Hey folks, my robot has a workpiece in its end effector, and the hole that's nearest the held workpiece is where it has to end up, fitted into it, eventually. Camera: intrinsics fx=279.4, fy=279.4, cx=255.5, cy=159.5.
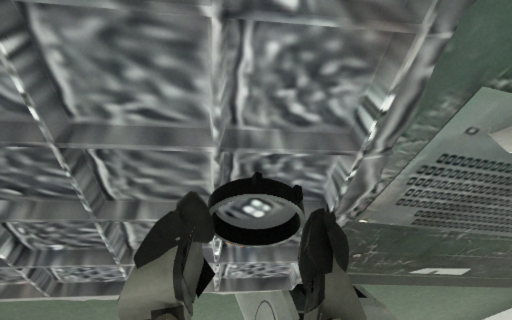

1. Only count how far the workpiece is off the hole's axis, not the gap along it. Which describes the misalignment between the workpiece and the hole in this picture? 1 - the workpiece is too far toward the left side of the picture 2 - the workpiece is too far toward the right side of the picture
1

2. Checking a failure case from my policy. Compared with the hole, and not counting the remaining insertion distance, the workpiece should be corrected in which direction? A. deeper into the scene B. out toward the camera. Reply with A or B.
A

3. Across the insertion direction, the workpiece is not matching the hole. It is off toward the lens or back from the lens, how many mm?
Toward the lens, 6 mm.

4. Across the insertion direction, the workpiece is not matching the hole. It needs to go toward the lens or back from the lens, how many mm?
Back from the lens, 6 mm.

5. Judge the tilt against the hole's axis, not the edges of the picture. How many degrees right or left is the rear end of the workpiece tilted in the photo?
4.1° left.
